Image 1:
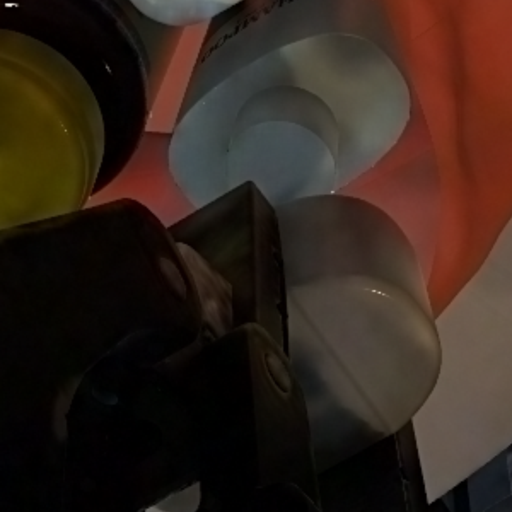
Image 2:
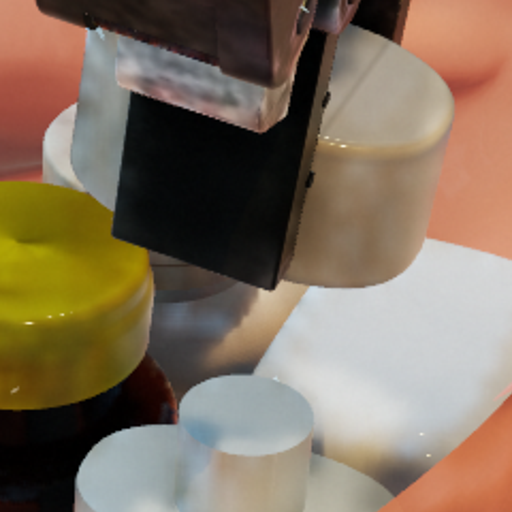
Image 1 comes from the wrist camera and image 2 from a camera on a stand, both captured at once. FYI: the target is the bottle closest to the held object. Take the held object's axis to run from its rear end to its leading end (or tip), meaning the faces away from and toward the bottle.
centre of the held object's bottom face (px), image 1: (262, 311)
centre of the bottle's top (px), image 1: (279, 171)
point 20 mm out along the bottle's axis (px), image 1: (268, 233)
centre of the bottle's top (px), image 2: (246, 414)
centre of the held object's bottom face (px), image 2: (246, 195)
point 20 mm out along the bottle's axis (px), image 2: (256, 289)
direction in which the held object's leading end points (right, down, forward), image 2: [-0.13, 0.72, 0.69]
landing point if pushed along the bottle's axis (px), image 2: (228, 423)
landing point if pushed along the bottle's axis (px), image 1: (282, 188)

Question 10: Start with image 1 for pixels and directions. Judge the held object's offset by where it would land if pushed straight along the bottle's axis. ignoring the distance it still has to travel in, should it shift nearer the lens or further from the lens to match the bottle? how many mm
nearer the lens, 3.1 mm

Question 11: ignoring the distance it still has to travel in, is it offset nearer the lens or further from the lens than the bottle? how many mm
further from the lens, 3.1 mm

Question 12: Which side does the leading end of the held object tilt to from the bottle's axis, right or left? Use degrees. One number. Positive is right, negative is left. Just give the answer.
-7.1

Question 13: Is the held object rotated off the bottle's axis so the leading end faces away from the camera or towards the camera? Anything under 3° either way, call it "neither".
neither

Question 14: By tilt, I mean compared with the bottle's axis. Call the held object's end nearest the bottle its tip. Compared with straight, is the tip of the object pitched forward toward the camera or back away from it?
The tip is pitched back away from the camera.

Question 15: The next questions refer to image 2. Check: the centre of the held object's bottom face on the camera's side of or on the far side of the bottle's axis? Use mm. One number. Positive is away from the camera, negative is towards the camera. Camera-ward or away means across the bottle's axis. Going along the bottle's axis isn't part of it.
-2.4
